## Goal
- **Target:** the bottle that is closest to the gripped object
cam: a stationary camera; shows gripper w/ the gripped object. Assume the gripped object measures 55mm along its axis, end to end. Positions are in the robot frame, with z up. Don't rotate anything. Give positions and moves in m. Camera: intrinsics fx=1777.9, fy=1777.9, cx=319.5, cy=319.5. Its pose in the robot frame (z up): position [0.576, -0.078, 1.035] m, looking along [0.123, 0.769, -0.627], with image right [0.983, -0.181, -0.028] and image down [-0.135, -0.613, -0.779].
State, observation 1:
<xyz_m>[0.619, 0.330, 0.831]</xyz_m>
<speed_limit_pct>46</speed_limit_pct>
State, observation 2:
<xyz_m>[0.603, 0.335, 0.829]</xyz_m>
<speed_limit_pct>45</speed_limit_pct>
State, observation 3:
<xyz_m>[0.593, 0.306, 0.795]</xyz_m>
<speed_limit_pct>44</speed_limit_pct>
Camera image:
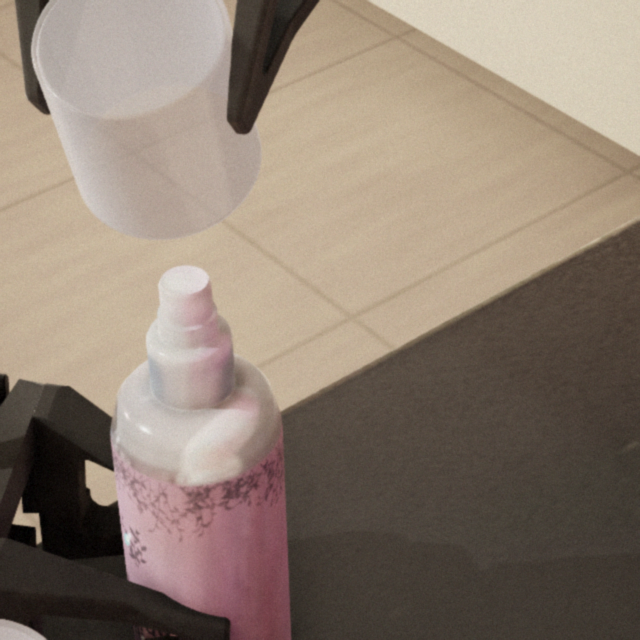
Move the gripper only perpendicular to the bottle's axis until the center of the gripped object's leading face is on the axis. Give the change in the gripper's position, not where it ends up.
[0.001, -0.004, 0.000]
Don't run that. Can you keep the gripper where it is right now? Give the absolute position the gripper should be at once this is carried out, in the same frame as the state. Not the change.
[0.593, 0.306, 0.795]
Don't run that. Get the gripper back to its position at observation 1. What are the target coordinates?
[0.619, 0.330, 0.831]
